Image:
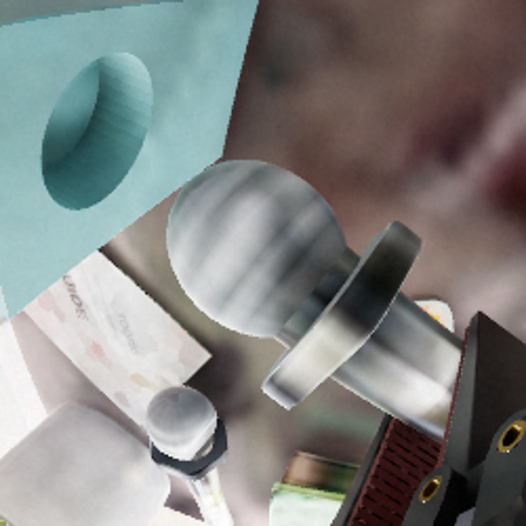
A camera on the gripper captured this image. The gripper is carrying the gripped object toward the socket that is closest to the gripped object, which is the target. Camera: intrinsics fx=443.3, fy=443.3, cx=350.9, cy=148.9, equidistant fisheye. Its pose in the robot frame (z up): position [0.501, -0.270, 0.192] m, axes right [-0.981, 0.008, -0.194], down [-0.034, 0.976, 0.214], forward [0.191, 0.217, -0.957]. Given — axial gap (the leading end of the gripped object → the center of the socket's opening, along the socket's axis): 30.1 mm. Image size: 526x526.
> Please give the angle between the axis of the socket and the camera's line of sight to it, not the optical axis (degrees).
54
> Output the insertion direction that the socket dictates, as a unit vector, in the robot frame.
[0.94, -0.35, 0.00]
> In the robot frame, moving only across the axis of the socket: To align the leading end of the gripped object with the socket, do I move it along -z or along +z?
+z
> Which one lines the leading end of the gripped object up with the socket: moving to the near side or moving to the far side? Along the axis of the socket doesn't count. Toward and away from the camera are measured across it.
Near side
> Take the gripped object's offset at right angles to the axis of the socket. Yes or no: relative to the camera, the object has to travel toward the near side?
Yes
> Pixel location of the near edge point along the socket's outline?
(54, 106)
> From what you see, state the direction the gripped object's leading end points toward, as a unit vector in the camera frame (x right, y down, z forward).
[-0.79, -0.61, 0.11]
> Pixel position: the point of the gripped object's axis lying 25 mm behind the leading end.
(243, 236)
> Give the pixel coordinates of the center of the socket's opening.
(102, 133)
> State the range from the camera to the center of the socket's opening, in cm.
15.3 cm
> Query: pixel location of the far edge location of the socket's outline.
(139, 153)
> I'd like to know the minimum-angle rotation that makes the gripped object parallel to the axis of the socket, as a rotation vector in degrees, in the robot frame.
[-2, -5, 15]
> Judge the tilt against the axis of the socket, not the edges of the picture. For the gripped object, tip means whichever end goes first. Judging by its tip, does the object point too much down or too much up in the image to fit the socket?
up
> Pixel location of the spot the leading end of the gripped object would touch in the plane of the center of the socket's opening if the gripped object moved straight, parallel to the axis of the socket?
(122, 155)
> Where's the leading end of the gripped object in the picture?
(188, 188)
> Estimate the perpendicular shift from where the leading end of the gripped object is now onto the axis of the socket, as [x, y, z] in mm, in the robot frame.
[-3.9, -10.4, 13.5]
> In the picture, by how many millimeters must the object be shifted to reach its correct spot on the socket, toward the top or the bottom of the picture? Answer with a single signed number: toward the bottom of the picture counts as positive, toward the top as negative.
-3.3 mm
